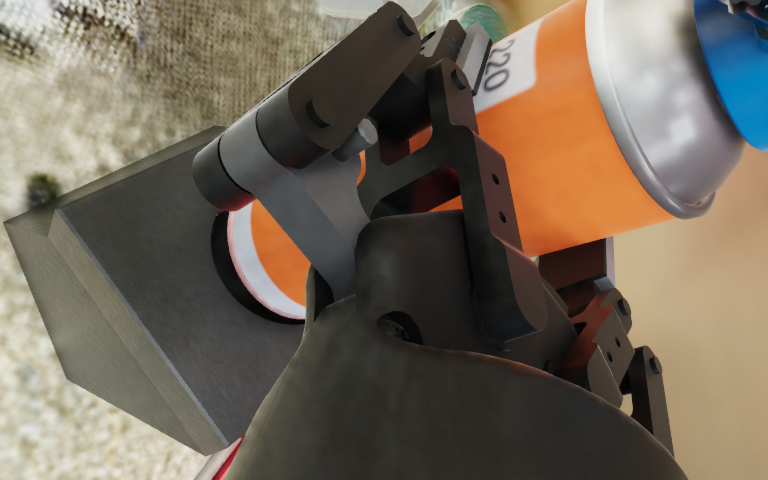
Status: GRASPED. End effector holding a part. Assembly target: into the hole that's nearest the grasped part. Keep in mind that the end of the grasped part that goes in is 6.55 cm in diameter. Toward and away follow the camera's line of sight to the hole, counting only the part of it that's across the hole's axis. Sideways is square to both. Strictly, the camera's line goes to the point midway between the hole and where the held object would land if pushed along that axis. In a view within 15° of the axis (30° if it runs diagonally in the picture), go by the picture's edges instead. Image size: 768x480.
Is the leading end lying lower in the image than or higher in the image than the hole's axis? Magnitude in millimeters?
Higher, 0.1 mm

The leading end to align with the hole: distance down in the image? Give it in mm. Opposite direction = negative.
0.1

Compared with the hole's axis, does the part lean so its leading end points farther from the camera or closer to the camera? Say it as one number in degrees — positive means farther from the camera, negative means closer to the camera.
-5

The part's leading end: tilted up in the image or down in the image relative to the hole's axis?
Up

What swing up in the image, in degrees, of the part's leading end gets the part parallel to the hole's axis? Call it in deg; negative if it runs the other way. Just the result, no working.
-13

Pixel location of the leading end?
(294, 243)

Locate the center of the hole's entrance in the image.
(287, 250)

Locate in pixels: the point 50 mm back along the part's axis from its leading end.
(373, 211)

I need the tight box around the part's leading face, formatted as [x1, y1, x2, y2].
[226, 170, 352, 319]

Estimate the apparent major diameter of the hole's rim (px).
155 px

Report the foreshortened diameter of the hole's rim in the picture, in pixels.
131 px

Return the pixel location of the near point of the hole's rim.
(235, 298)

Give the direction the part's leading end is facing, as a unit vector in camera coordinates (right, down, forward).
[-0.69, 0.25, 0.68]

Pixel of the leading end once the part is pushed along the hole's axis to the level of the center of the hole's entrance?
(286, 250)

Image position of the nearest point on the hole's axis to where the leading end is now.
(294, 243)
